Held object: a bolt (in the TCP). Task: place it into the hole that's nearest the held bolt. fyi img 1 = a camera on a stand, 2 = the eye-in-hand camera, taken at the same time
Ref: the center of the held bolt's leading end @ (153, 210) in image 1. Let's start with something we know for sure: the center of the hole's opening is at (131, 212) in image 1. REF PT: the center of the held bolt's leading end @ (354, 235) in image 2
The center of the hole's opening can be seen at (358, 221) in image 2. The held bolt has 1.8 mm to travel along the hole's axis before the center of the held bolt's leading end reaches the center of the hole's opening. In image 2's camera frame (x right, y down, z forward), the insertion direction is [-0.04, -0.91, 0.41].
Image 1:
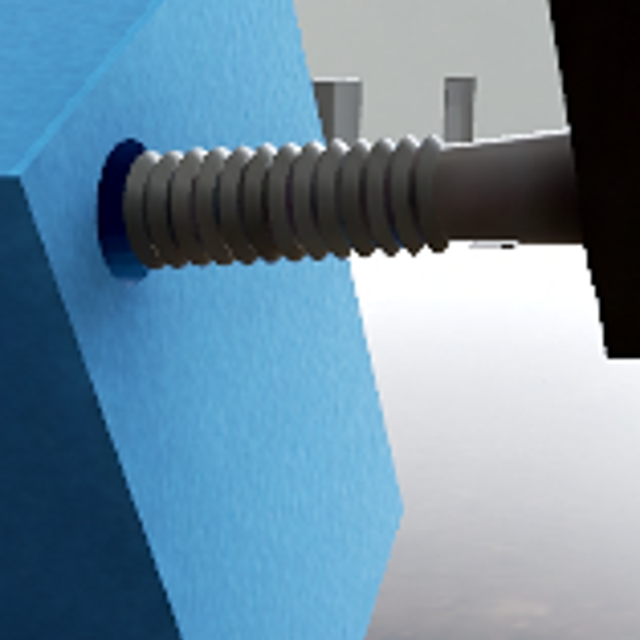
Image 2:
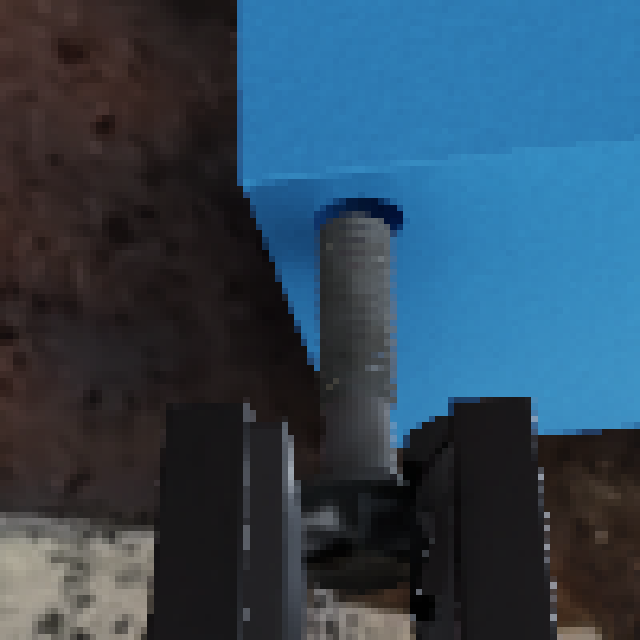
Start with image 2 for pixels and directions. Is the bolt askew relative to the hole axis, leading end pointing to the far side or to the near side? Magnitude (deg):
Far side, 4 degrees
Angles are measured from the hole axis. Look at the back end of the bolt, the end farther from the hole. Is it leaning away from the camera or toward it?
Toward it
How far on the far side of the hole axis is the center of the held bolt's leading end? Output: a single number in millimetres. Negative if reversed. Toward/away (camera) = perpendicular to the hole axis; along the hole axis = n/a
-0.3
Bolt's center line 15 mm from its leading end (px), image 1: (372, 198)
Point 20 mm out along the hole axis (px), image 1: (427, 210)
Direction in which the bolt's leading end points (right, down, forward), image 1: [-0.99, 0.06, 0.14]
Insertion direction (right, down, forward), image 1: [-1.00, 0.01, 0.10]
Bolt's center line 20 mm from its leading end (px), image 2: (357, 408)
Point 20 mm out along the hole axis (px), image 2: (366, 397)
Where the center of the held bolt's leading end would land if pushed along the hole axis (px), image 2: (354, 220)
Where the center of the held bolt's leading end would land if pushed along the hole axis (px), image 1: (127, 211)
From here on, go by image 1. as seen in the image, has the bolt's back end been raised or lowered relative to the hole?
it's been raised.
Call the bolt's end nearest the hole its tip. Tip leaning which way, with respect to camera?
Away from the camera.
